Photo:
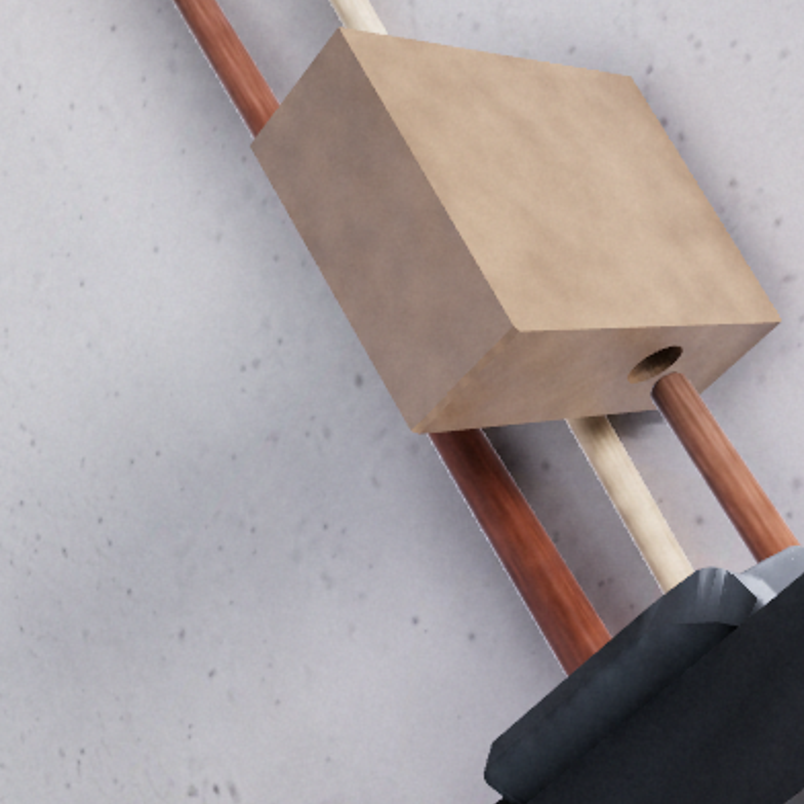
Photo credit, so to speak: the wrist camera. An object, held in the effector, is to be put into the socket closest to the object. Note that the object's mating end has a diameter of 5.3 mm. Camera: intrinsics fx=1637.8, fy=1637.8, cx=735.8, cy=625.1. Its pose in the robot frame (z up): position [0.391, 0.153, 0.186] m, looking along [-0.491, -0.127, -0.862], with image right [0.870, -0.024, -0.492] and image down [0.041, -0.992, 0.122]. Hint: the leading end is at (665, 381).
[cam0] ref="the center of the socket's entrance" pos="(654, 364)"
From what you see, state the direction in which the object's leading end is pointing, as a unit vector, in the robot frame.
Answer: [-0.61, 0.79, -0.06]
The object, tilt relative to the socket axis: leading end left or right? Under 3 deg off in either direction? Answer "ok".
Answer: ok
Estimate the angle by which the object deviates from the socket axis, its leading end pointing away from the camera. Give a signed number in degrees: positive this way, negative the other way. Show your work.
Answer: If it were straight, the object would be seen about 72° from end-on
It's seen about 67° from end-on
Its tail end leans 72 - 67 = 5° towards the camera, so its leading end points away from the camera
=> 5
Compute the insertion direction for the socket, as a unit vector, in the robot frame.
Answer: [-0.55, 0.83, 0.00]
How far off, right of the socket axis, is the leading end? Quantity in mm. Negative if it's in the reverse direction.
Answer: 0.0
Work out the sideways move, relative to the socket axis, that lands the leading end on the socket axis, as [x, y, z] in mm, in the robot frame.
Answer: [-0.1, 0.0, -0.2]
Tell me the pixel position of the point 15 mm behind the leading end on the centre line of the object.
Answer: (733, 485)
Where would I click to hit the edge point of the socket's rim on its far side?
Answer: (660, 373)
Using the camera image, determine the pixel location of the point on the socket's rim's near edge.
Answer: (649, 355)
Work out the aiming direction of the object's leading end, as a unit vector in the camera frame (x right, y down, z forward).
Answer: [-0.52, -0.81, 0.26]
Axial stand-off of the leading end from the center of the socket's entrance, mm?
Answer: 2.5 mm
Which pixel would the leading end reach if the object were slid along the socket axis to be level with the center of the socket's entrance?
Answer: (654, 364)
